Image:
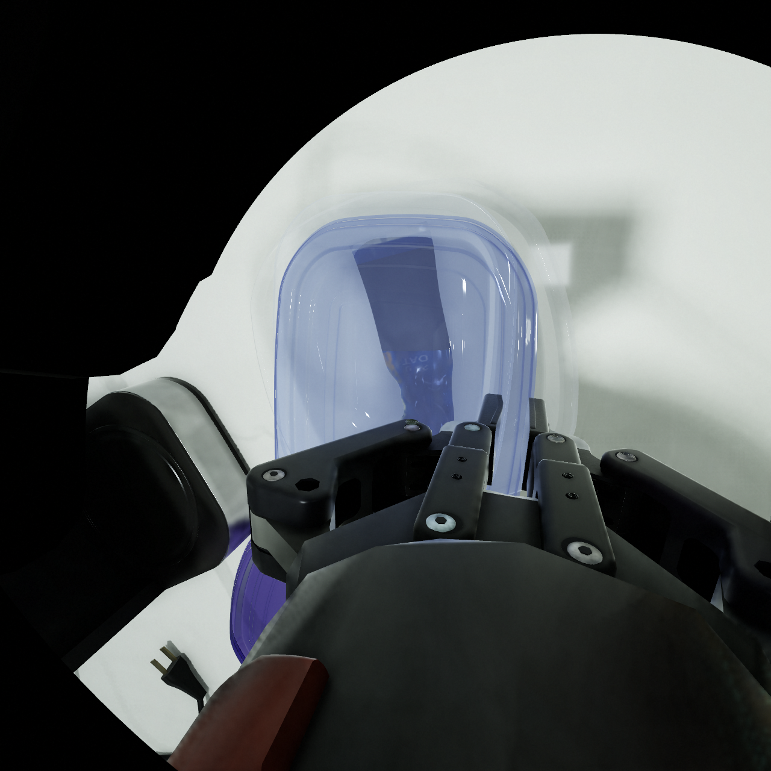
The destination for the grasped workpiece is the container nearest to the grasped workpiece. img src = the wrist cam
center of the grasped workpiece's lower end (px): (389, 403)
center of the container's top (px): (381, 368)
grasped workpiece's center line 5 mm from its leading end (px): (386, 406)
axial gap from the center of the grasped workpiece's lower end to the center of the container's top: 8.9 mm
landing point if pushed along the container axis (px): (395, 398)
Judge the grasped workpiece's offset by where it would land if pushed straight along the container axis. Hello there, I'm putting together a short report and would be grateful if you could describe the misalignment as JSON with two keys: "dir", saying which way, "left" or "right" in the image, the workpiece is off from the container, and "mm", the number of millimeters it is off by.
{"dir": "right", "mm": 7.0}
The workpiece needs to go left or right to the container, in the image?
Left
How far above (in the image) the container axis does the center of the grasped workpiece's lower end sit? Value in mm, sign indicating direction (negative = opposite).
-14.2
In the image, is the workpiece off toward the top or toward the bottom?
Bottom
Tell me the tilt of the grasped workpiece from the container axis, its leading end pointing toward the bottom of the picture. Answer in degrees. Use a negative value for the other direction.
4
